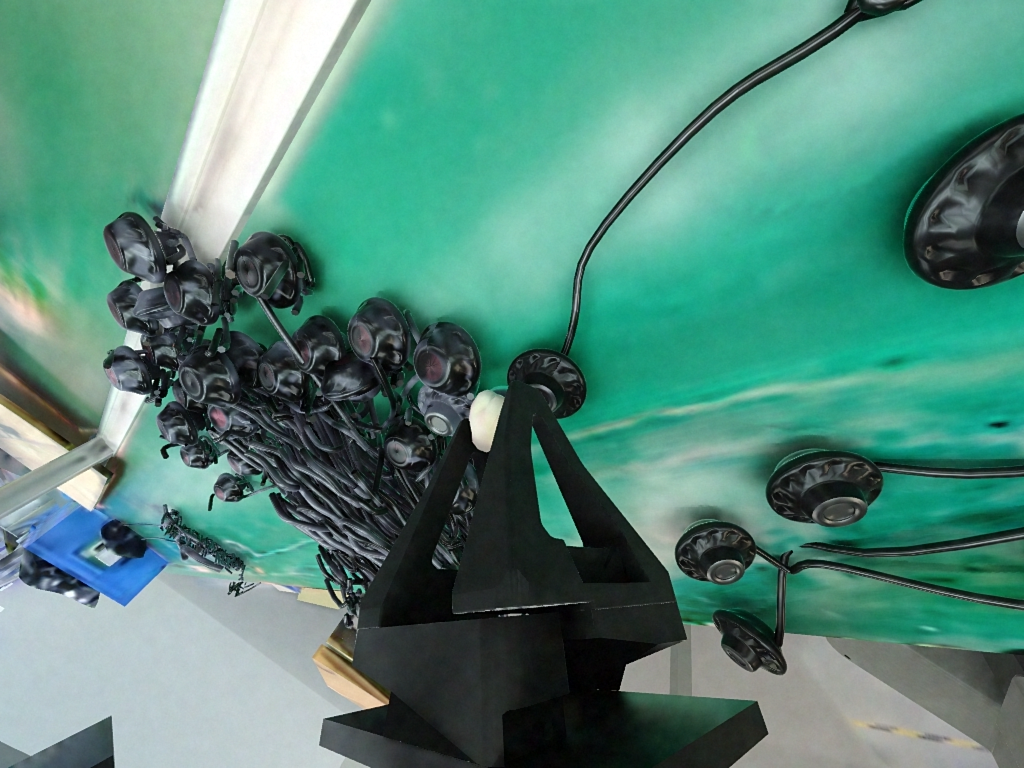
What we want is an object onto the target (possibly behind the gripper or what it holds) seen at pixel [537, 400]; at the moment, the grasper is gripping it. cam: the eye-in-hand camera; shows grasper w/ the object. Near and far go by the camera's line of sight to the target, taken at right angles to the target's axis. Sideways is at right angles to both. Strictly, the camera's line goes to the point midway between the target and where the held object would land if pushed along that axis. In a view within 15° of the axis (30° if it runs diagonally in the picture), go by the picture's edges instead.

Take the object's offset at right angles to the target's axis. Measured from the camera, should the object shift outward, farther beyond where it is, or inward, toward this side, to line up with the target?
Outward
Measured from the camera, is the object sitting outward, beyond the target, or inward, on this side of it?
Inward
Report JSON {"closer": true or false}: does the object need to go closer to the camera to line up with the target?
{"closer": false}
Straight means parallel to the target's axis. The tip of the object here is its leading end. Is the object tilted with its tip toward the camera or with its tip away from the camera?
It's tilted 5° with its tip away from the camera.
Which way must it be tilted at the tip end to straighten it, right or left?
left
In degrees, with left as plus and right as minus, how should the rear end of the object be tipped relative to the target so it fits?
-7°
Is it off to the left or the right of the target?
left
